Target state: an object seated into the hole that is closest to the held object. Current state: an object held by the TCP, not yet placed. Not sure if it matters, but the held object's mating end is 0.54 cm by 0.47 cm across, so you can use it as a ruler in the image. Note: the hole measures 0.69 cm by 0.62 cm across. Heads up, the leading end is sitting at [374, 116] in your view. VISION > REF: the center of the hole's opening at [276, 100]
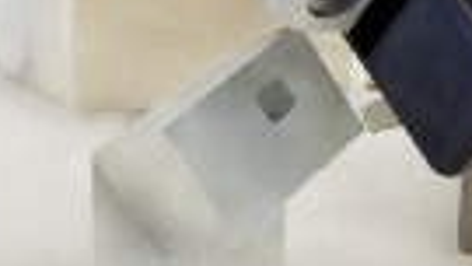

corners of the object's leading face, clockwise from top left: [356, 108], [380, 96], [391, 123], [368, 135]
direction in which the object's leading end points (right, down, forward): [-0.49, 0.19, 0.85]
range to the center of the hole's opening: 20.0 cm
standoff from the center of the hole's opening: 18 mm
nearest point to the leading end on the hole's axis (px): [341, 77]
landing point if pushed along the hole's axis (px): [306, 135]
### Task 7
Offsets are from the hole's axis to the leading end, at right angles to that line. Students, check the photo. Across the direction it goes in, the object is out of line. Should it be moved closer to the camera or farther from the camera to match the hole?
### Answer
Closer
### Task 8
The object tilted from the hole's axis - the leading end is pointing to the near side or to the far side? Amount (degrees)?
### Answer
Can't tell exactly from this view: somewhere between 13 degrees to the near side and 31 degrees to the far side. I'd look again from closer, or from another side.
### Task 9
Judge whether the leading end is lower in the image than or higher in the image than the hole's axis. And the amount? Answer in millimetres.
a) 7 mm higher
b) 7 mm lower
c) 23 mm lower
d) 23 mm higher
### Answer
b
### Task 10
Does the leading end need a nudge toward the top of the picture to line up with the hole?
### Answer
yes
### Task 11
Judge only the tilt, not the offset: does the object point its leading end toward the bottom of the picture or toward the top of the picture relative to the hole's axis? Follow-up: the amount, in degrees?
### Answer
Hard to tell from this view: probably between 20 degrees up and 23 degrees down. A closer look or another angle would help.
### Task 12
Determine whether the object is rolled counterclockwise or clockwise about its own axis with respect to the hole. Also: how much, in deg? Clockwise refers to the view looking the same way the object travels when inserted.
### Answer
Hard to tell from this view: somewhere between 37 degrees clockwise and 5 degrees clockwise. I'd look again from closer, or from another side.
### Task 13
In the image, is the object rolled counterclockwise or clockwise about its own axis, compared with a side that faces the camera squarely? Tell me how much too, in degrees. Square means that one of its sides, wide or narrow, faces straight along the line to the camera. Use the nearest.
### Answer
Hard to tell from this view: somewhere between 6 degrees clockwise and 26 degrees counterclockwise. A closer look or another angle would help.
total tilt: 1 degree
